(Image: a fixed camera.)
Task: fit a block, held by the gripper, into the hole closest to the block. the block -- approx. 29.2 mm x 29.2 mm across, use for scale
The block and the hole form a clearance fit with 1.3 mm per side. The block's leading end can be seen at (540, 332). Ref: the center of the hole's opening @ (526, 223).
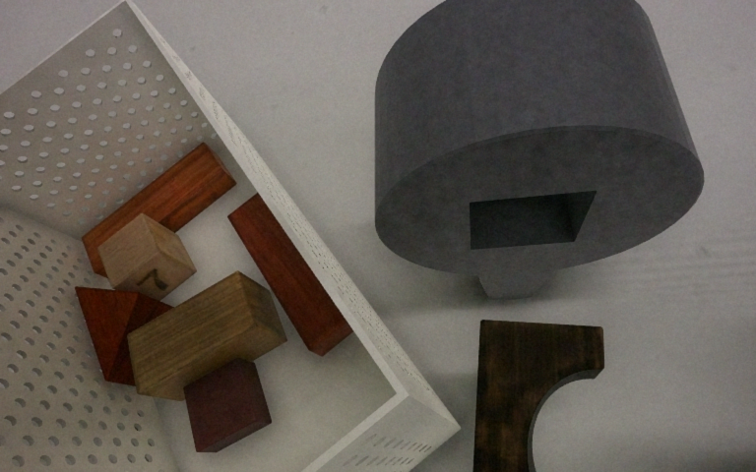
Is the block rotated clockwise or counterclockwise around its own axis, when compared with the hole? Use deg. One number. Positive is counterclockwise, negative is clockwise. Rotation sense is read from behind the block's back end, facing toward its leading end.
8
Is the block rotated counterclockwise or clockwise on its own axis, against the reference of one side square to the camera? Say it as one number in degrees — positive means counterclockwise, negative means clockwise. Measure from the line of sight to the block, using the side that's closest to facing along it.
1
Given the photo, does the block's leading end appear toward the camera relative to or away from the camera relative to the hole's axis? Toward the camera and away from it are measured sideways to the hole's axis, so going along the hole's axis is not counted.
Away
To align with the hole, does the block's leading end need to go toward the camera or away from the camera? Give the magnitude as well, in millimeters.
Toward, 9.0 mm
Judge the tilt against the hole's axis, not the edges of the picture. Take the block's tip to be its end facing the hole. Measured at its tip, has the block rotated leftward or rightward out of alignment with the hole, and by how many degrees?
Rightward, 9°
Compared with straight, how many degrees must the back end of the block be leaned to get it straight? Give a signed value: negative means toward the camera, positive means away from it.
-3°
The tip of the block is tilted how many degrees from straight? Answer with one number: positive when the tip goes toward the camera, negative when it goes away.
+3°
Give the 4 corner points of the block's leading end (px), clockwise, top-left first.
(479, 318), (603, 326), (594, 344), (492, 336)
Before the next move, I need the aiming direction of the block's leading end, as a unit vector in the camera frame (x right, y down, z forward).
[0.12, -0.94, 0.33]
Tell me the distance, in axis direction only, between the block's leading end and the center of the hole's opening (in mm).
29.3 mm
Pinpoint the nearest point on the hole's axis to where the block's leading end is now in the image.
(541, 324)
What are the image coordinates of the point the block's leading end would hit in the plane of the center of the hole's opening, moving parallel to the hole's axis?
(526, 236)
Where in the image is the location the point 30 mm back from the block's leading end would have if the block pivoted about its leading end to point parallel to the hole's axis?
(558, 451)
